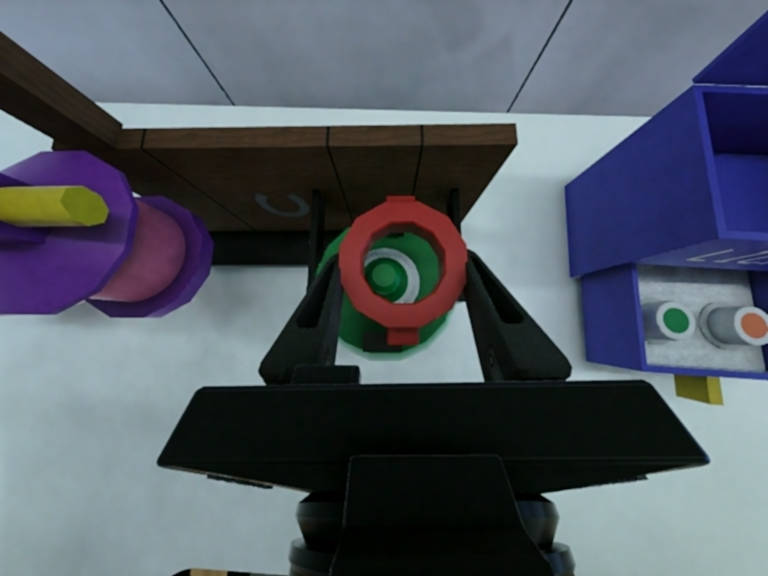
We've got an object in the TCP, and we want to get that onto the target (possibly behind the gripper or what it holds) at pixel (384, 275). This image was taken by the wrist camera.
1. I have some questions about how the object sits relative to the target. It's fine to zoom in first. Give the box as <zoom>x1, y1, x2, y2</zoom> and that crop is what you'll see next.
<zoom>300, 160, 500, 360</zoom>
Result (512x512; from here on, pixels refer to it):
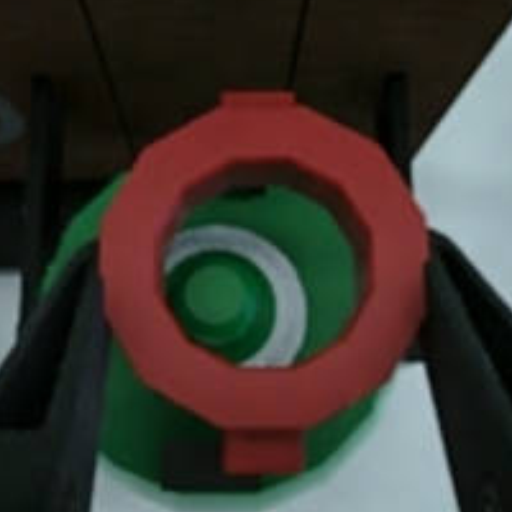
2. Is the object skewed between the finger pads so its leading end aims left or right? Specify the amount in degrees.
left, 1°
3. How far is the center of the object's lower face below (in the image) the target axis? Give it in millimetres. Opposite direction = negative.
-0.7
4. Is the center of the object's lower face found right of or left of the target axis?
right
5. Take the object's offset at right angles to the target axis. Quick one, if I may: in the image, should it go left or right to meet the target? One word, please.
left
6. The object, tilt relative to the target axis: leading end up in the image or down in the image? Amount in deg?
up, 1°
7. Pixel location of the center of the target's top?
[215, 294]
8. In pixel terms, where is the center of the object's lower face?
[259, 277]
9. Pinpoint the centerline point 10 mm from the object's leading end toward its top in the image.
[262, 265]
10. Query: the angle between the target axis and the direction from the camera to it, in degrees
12°
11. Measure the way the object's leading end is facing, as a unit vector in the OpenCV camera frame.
[0.02, 0.14, 0.99]
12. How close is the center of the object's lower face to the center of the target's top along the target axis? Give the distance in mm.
Unclear when looking along the axis: probably 8 to 23 mm. A side view would help.
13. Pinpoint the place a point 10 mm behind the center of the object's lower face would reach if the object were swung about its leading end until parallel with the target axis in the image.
[262, 265]
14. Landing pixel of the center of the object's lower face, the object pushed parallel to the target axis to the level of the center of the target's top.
[256, 291]
